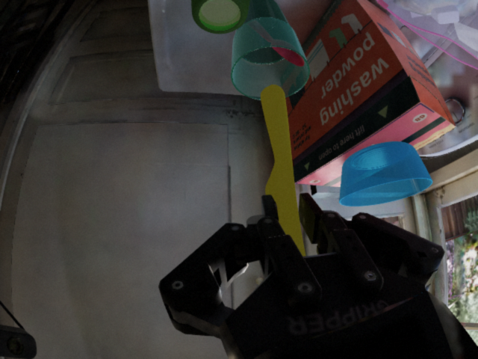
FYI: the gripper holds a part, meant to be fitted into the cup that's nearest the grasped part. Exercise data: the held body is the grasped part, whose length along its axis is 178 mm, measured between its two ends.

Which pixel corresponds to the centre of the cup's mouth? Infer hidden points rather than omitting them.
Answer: (270, 75)
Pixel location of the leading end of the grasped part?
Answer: (272, 85)
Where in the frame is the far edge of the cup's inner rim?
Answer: (274, 99)
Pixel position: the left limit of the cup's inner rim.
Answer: (233, 81)
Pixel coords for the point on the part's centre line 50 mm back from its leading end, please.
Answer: (277, 121)
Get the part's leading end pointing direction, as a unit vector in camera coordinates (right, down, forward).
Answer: [-0.02, -0.91, 0.41]
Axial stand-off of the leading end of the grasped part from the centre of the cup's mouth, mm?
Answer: 14.3 mm
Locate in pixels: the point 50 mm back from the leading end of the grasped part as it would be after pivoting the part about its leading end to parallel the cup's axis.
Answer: (278, 123)
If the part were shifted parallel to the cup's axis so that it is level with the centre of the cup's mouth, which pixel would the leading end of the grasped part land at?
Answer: (270, 75)
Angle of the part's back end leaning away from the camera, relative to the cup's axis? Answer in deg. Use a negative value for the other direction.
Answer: -4.4
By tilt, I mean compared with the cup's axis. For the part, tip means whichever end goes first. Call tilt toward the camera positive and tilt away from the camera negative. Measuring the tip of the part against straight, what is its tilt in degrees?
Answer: -4.4°
